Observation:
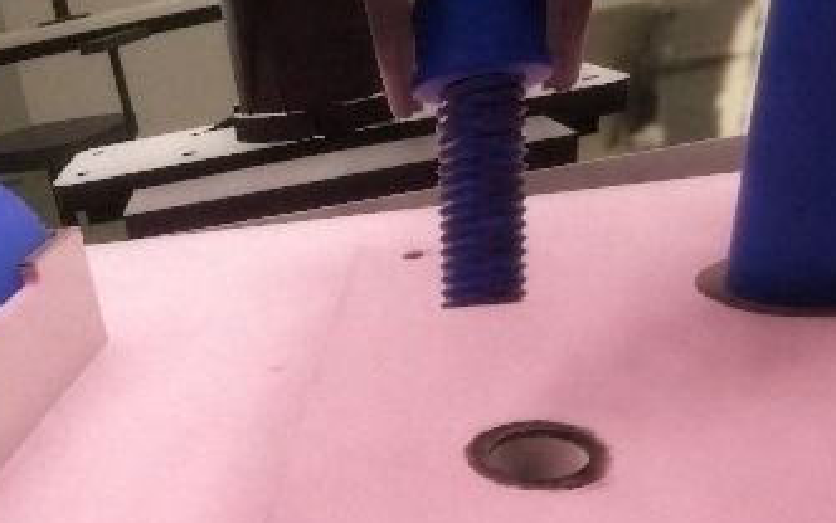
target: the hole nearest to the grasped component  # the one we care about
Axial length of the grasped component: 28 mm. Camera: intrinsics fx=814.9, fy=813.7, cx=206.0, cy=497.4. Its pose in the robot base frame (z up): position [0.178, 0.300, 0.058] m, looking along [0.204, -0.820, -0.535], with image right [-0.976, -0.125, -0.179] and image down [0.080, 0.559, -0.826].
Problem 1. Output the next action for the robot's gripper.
Tilt the grasped component's top 23° to the near side, pivoting on its leading end. Move the grasped component 5 mm right and 10 mm to the near side. Then guide it straight in.

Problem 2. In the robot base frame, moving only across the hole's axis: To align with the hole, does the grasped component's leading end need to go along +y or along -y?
+y

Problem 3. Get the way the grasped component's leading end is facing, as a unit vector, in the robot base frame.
[0.04, 0.39, -0.92]

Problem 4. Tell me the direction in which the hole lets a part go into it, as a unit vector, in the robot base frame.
[0.00, 0.00, -1.00]

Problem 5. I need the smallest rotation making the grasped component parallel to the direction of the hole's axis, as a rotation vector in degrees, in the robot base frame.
[-23, 2, 0]
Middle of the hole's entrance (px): (538, 453)
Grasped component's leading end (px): (483, 305)
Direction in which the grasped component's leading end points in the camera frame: [0.08, 0.98, 0.18]
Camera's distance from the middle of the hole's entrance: 8.2 cm
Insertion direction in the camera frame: [0.18, 0.83, 0.54]
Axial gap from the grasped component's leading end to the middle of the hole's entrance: 11 mm
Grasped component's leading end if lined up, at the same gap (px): (543, 345)
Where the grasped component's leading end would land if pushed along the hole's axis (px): (483, 404)
